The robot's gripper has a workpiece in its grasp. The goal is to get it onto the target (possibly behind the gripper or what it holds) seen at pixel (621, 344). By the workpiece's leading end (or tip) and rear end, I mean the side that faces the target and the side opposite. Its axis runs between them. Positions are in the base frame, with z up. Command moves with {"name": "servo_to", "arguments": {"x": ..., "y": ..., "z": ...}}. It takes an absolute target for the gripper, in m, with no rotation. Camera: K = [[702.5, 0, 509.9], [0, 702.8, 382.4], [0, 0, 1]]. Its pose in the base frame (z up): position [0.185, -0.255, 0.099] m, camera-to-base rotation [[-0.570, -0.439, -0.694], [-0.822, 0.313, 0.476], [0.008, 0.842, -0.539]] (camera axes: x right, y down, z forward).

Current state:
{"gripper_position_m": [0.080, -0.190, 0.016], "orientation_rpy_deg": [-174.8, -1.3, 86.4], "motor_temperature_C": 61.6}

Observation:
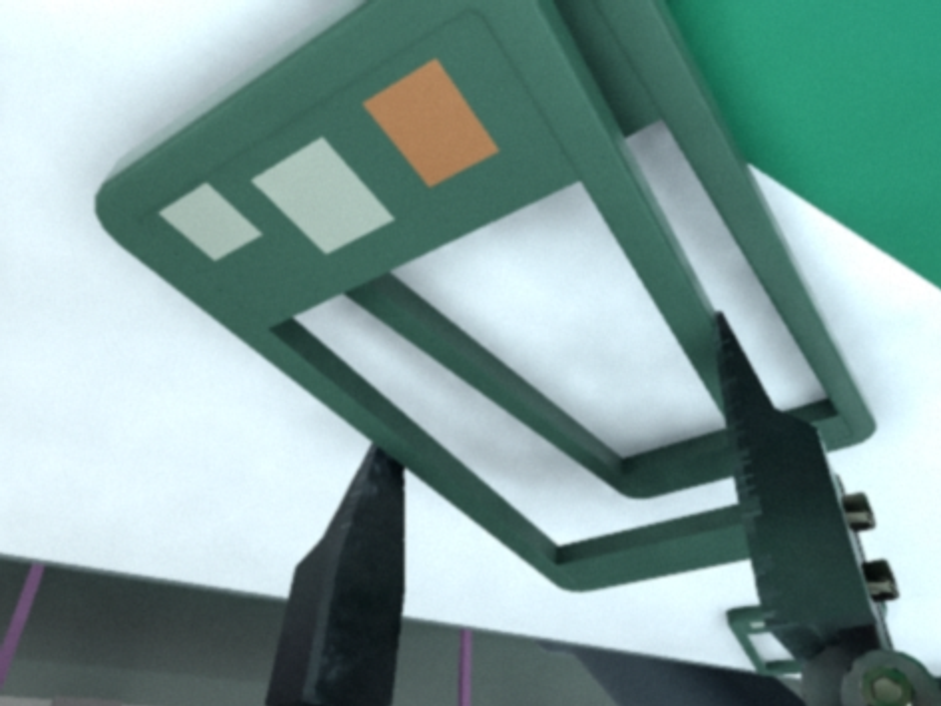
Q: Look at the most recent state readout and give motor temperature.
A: 61.6 C
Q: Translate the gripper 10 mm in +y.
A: {"name": "servo_to", "arguments": {"x": 0.080, "y": -0.180, "z": 0.016}}
